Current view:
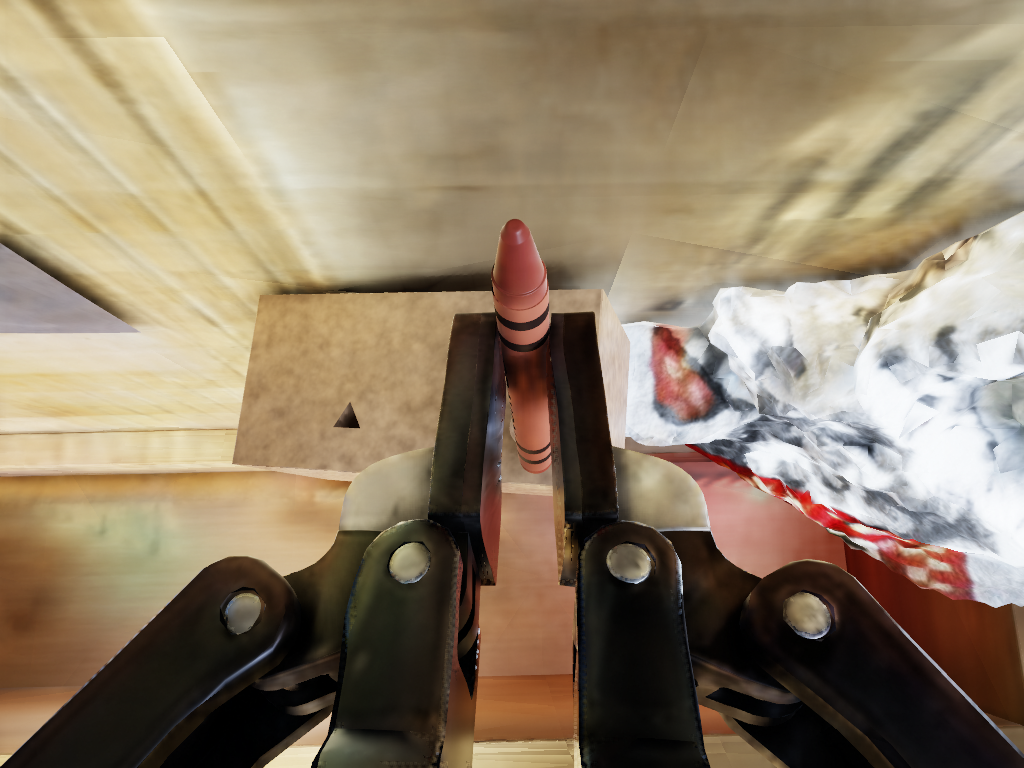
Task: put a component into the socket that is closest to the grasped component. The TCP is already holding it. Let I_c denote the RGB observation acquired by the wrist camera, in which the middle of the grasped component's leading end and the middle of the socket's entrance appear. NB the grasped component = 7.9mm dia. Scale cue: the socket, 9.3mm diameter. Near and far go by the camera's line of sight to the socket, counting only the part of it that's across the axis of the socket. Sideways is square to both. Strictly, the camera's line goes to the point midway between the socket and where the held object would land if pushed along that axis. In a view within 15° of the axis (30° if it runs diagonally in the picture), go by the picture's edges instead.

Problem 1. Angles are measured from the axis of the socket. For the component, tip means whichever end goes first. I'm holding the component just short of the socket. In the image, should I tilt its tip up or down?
Up

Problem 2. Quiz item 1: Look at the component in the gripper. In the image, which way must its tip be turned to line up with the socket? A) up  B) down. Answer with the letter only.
A

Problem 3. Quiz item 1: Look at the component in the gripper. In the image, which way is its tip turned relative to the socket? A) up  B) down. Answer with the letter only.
B

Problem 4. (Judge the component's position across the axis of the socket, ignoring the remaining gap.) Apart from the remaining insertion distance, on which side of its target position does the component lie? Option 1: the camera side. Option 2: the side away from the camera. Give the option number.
1

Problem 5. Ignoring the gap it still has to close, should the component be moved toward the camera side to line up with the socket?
No

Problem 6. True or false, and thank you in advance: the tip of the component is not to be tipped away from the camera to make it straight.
True

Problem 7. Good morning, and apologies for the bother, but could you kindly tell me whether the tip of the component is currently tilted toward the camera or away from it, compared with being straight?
Away

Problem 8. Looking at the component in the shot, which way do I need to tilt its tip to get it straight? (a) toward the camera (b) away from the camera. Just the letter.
a

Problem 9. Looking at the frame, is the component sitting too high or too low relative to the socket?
Too low
